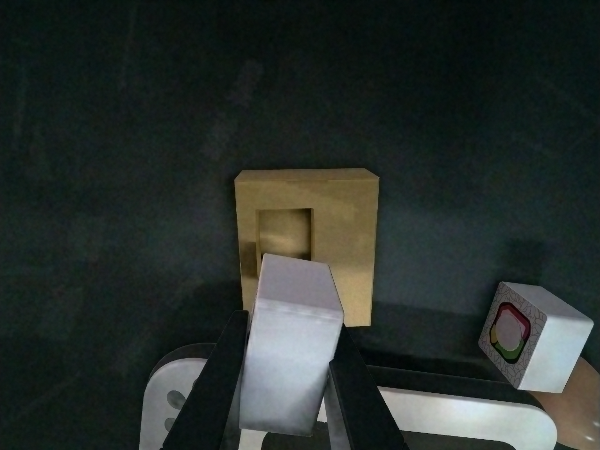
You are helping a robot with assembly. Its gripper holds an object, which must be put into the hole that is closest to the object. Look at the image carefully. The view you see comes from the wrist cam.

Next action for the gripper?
Turn the object 12 deg counterclockwise, as seen from its rear end. Shift the object 9 mm closer to the camera. Then push it straight in.

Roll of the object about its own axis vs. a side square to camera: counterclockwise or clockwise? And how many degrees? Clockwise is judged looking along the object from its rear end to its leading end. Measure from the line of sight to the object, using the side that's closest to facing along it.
11 deg clockwise
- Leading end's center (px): [285, 308]
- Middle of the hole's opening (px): [285, 256]
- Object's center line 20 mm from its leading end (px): [285, 347]
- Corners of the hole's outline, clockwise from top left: [254, 209], [315, 208], [314, 299], [258, 301]
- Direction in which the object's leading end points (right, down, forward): [-0.05, -0.28, 0.96]
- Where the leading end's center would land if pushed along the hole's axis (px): [285, 278]
